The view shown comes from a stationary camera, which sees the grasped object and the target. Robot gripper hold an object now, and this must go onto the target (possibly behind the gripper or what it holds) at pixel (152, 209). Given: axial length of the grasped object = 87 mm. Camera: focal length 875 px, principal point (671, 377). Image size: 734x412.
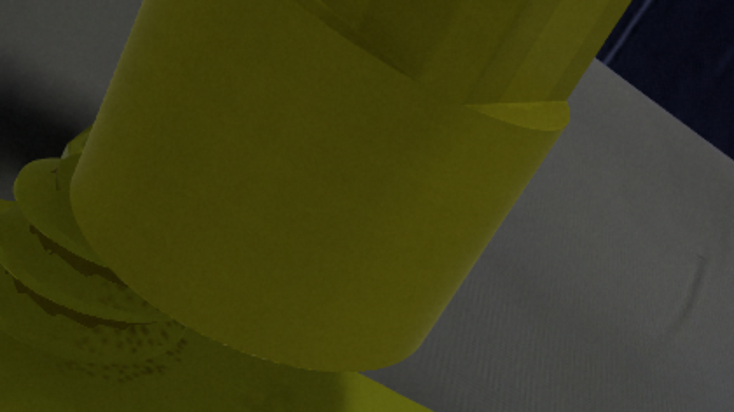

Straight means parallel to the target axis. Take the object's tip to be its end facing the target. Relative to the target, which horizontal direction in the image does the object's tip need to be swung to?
Left
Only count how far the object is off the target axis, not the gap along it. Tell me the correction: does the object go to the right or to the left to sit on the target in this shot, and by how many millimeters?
To the left, 12.6 millimeters
